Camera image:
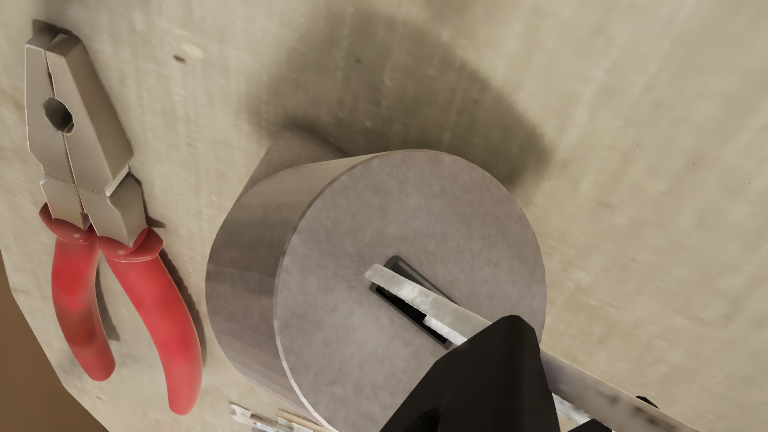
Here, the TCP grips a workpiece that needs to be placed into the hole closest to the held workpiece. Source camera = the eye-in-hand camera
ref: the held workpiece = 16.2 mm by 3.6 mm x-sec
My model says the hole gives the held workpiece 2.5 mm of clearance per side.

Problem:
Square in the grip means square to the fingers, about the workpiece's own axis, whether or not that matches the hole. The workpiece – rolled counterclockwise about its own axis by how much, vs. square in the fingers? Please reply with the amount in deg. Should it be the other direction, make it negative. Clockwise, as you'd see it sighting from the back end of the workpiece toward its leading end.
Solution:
+1

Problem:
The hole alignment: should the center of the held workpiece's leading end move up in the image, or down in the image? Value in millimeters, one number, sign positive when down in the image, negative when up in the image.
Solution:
+1.1

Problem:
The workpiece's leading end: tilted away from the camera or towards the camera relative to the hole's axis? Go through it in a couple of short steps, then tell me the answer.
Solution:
Leading end at x=399, y=292
50 mm back along its center line: x=479, y=339
If it were straight, that would be at x=541, y=318
The difference has a component of 53.9 px towards the camera
At about 5.63 px/mm, that's 53.9 / 5.63 = 9.6 mm
Its back end leans asin(9.6 / 50) = 11° that way, so its leading end points away from the camera
Answer: away

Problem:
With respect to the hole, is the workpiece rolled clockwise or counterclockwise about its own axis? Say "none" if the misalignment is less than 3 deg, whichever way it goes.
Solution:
none

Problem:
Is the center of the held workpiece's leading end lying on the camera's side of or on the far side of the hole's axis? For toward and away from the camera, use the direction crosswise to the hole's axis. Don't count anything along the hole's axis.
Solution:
camera's side

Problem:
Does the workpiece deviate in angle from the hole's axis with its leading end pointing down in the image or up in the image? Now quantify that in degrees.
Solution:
6 deg up

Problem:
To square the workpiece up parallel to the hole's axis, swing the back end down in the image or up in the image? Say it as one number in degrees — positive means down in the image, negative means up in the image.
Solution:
-6

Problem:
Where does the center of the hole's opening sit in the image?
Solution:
x=420, y=301

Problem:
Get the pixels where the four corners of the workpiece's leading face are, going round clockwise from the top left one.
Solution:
x=375, y=261, x=435, y=309, x=424, y=323, x=364, y=275

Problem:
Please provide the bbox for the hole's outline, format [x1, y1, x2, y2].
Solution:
[374, 257, 464, 344]

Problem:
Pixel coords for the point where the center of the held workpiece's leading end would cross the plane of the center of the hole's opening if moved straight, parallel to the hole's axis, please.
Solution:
x=376, y=288
